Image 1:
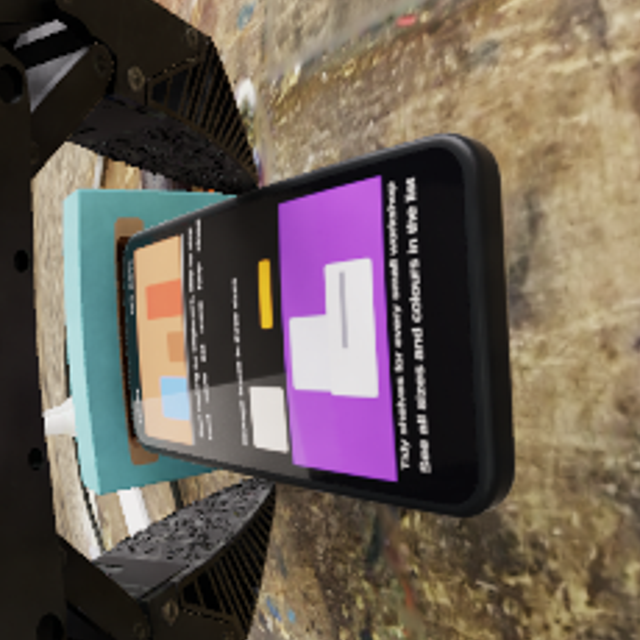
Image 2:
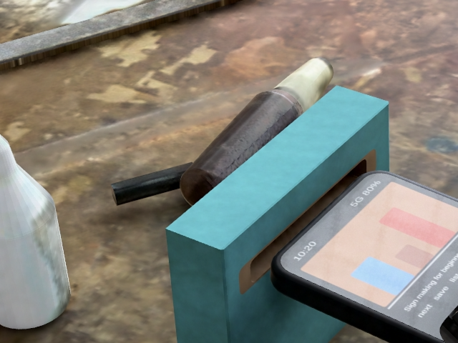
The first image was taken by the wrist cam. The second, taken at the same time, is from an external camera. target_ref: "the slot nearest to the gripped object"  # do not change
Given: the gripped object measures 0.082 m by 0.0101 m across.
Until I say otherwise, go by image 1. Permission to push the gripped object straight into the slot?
No. Tilt the gripped object's rear end 5° toward the viewer, pivoting on its leading end. Move the gripped object 0.6 mm toward the top of the picture. Then slide it straight in.
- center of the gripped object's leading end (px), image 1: (136, 343)
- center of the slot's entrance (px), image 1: (133, 341)
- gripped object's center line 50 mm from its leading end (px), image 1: (196, 339)
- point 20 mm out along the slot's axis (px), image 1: (150, 341)
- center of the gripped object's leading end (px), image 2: (317, 221)
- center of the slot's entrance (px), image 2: (310, 218)
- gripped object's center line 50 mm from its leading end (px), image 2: (428, 269)
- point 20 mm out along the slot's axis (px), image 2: (353, 234)
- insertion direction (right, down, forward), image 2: [-0.81, -0.29, 0.51]
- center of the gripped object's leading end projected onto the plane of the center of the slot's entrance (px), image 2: (310, 219)
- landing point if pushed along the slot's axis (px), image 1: (133, 343)
